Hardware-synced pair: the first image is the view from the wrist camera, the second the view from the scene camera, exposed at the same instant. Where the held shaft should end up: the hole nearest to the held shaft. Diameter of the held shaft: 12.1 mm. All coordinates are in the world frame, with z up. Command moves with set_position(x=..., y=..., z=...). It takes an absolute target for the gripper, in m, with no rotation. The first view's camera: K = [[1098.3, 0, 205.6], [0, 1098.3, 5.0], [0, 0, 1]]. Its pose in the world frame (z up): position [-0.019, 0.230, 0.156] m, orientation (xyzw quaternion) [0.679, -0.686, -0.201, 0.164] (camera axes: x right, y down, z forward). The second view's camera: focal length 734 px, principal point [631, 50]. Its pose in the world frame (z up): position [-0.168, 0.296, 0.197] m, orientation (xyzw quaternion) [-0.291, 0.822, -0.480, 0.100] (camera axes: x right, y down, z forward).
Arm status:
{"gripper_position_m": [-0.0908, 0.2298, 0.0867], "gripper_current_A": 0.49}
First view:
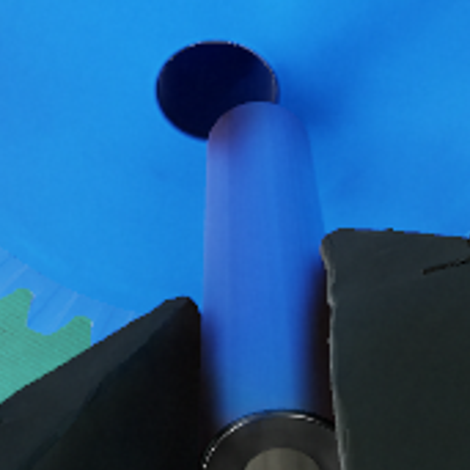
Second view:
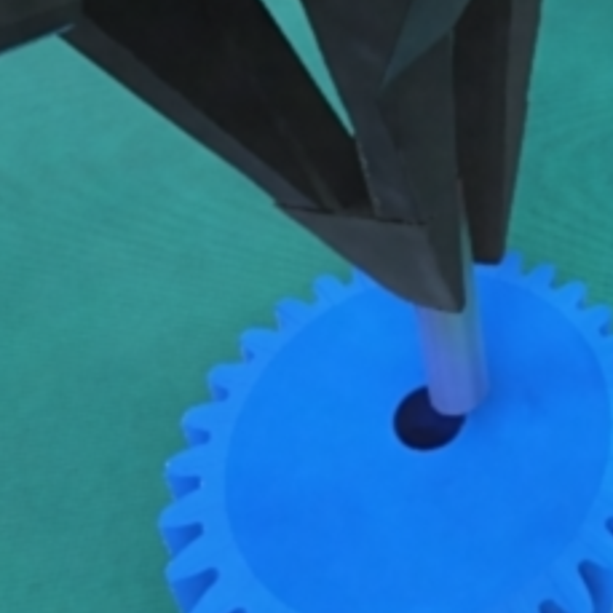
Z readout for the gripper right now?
0.0867 m
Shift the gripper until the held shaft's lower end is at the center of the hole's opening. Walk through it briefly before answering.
Now at [-0.0908, 0.2298, 0.0867]
Move by [0.0036, 0.0050, -0.0059]
x: -0.0908 + 0.0036 = -0.0872
y: 0.2298 + 0.0050 = 0.2348
z: 0.0867 - 0.0059 = 0.0808
Answer: set_position(x=-0.0872, y=0.2348, z=0.0808)
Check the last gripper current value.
0.49 A
